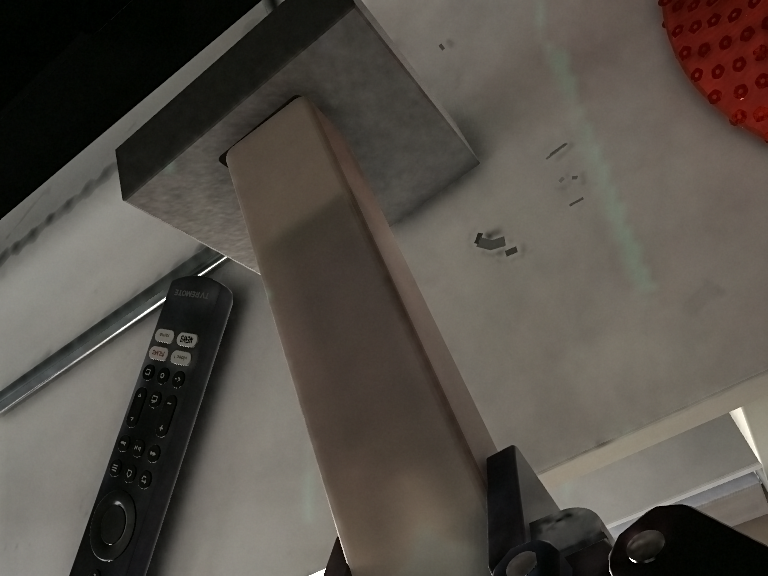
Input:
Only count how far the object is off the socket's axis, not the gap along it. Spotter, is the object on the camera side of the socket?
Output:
Yes

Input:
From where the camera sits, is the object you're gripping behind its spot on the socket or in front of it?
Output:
In front

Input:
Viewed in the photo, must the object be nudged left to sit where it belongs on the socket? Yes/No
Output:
Yes

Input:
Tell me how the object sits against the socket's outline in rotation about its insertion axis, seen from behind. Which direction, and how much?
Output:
Clockwise, 3 degrees

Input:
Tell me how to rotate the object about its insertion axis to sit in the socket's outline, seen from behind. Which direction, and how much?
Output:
Counterclockwise, 3 degrees

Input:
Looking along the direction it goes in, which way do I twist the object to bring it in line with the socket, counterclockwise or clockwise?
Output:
Twist it 3° counterclockwise.
